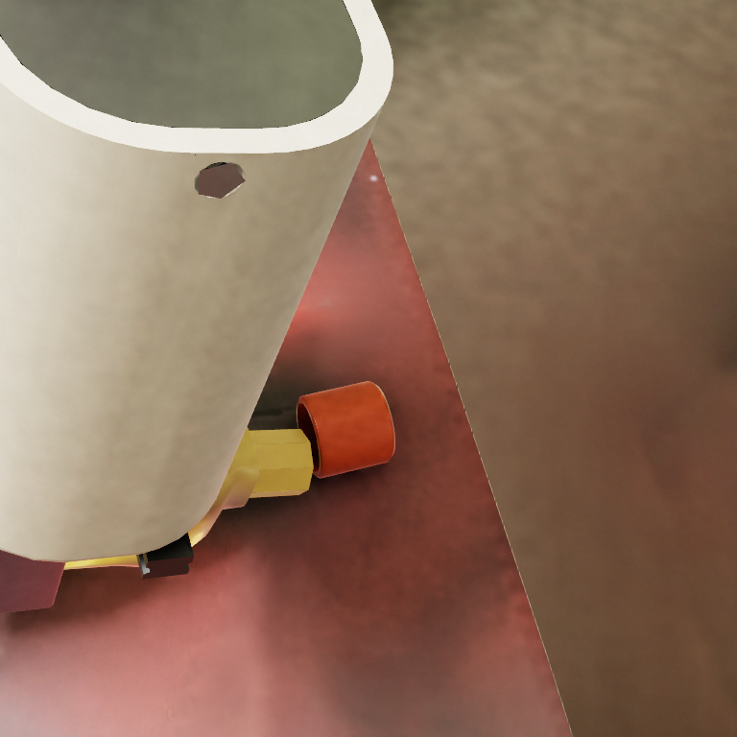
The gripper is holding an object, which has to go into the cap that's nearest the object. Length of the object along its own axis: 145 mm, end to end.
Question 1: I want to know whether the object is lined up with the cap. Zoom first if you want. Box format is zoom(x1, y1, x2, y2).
zoom(160, 290, 370, 500)
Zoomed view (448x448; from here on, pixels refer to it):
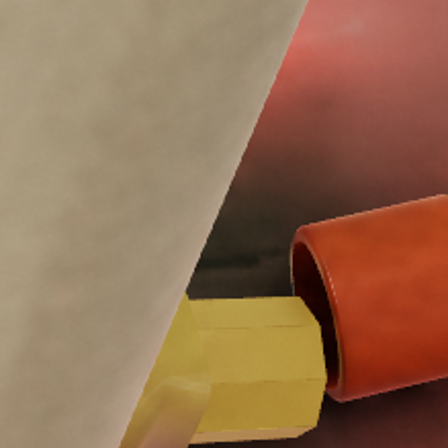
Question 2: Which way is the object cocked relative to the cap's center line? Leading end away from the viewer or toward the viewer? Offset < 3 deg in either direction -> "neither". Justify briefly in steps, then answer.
If it were straight, the object would be seen about 78° from end-on
It's seen about 66° from end-on
Its rear end leans 78 - 66 = 12° toward the viewer, so its leading end points away from the viewer
Answer: Away
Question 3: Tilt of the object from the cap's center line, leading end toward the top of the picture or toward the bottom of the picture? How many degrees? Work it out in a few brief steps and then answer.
Leading end at [297, 367]
10 mm back along its center line: [214, 370]
If it were straight, that would be at [211, 387]
The difference has a component of 15.8 px toward the top of the picture
At about 9.07 px/mm, that's 15.8 / 9.07 = 1.7 mm
Its rear end leans asin(1.7 / 10) = 10° that way, so its leading end points toward the bottom of the picture
Answer: Down, 10 deg
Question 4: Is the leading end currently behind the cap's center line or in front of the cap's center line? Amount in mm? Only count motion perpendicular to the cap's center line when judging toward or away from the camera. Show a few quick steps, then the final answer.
Leading end at [297, 367], cap at [315, 315]
Gap along the axis ≈ 4.1 mm
Pushed straight in, it lands at [332, 358]
Its miss has a component of 6.5 px toward the viewer
Scale that way ≈ 1.92 px/mm
Offset = 6.5 / 1.92 = 3.4 mm
Answer: In front, 3.4 mm
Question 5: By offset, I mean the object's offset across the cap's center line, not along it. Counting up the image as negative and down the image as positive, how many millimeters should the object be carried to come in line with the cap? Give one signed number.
-5.1 mm
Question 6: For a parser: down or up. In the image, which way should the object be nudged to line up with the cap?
up
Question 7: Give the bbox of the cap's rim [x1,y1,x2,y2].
[292, 240, 339, 390]
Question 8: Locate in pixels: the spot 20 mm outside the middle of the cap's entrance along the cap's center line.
[144, 355]
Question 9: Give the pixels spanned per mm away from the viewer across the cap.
1.9
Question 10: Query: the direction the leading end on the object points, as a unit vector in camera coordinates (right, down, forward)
[0.89, -0.01, 0.45]
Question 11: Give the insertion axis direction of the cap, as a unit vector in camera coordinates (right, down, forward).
[0.94, -0.21, 0.26]
